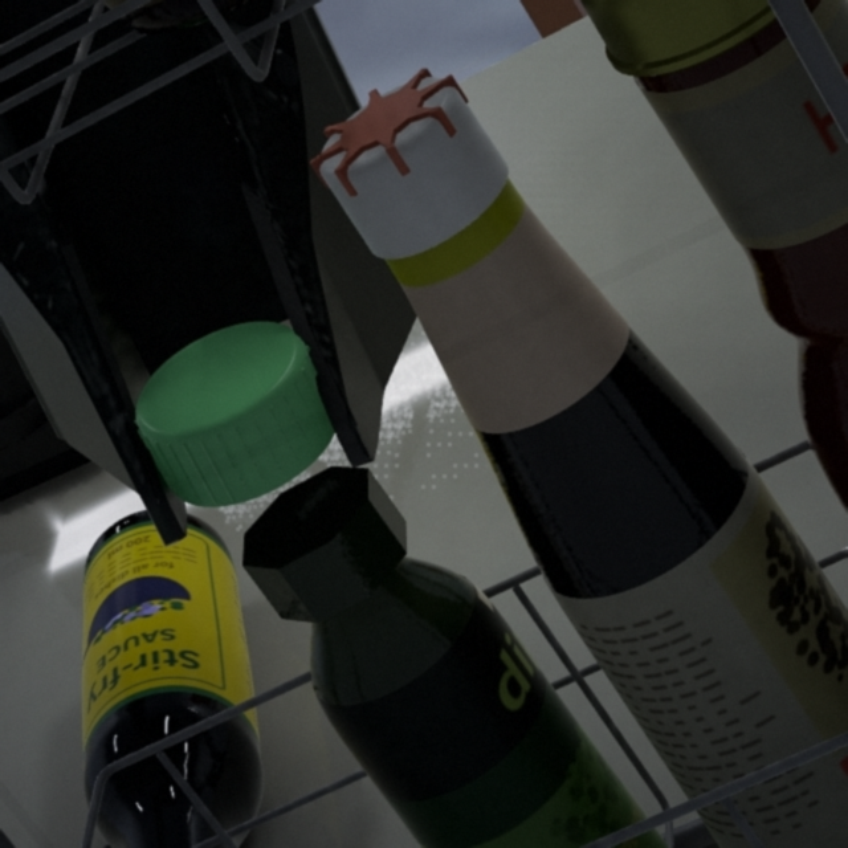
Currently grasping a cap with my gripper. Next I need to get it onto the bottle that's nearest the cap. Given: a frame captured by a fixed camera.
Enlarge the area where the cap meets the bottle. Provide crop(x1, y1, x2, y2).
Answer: crop(80, 220, 430, 570)
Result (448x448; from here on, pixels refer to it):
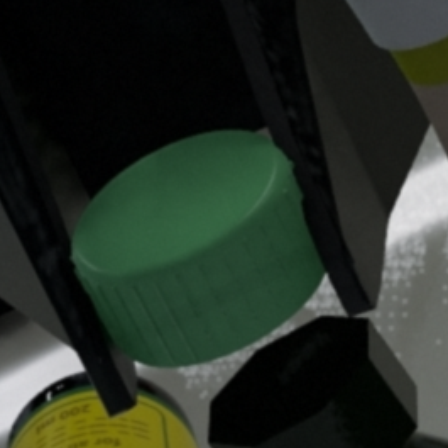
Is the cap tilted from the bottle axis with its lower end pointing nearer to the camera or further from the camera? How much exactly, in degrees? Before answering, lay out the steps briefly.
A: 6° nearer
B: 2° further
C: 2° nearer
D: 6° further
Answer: Lower end at (224, 290)
10 mm back along its center line: (197, 240)
If it were straight, that would be at (189, 241)
The difference has a component of 2.8 px nearer to the camera
At about 2.63 px/mm, that's 2.8 / 2.63 = 1.1 mm
Its top leans asin(1.1 / 10) = 6° that way, so its lower end points further from the camera
=> D
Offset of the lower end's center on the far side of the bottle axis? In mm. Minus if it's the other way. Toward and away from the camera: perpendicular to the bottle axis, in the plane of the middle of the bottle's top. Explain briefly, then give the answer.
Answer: Lower end at (224, 290), bottle at (286, 379)
Gap along the axis ≈ 18.0 mm
Pushed straight on, it lands at (285, 377)
Its miss has a component of 2.4 px further from the camera
Scale that way ≈ 2.82 px/mm
Offset = 2.4 / 2.82 = 0.9 mm
=> 0.9
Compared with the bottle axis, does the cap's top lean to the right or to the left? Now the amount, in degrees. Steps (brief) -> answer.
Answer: Lower end at (224, 290)
10 mm back along its center line: (197, 240)
If it were straight, that would be at (189, 241)
The difference has a component of 6.9 px to the right
At about 6.61 px/mm, that's 6.9 / 6.61 = 1.0 mm
Its top leans asin(1.0 / 10) = 6° that way, so its lower end points to the left
=> right, 6°
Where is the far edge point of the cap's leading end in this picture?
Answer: (190, 240)
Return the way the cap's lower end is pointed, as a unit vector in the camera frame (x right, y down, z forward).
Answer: [0.38, 0.76, 0.52]
